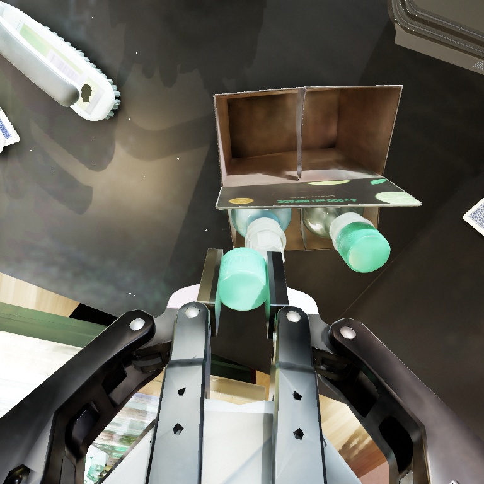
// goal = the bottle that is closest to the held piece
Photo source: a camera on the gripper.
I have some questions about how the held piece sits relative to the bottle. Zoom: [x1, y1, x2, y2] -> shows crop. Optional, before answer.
[150, 180, 290, 320]
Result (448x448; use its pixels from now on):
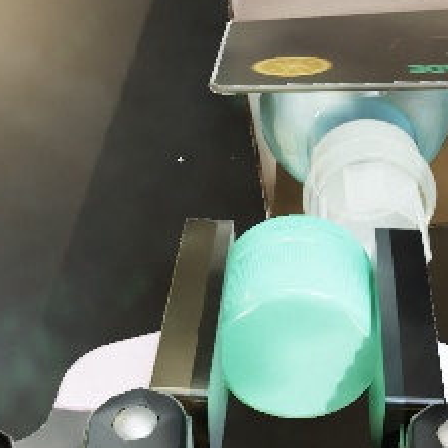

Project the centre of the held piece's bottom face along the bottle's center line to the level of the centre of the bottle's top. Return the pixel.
x=298, y=232

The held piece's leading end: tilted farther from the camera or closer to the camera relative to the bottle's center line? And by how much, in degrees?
closer, 4°

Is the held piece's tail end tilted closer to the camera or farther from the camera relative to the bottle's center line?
farther

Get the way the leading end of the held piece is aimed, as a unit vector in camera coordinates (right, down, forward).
[0.01, -0.52, 0.86]

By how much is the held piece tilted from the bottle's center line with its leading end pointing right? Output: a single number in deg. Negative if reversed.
1

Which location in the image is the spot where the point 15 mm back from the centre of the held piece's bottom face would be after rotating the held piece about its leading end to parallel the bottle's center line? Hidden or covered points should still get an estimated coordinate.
x=297, y=332

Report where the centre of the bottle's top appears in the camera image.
x=376, y=248

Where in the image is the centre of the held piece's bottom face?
x=298, y=277

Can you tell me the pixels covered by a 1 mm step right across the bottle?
5.6

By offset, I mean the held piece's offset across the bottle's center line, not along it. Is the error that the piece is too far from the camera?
No

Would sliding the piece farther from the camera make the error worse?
No

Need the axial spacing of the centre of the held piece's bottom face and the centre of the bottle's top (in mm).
14.9 mm

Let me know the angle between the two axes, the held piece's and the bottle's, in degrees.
4°
